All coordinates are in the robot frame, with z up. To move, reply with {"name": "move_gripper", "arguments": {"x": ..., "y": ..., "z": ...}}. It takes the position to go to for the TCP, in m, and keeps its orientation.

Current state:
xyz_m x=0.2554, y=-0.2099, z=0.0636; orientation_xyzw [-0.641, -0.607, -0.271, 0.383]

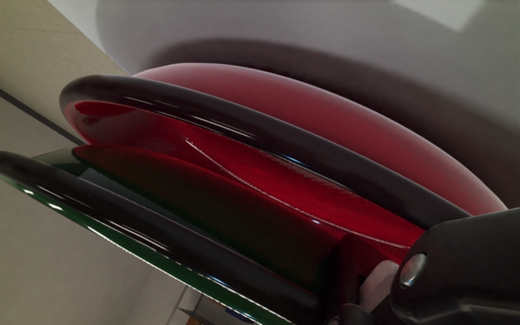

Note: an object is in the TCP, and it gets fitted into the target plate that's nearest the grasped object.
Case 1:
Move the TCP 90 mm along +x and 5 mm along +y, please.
{"name": "move_gripper", "arguments": {"x": 0.3454, "y": -0.2049, "z": 0.0636}}
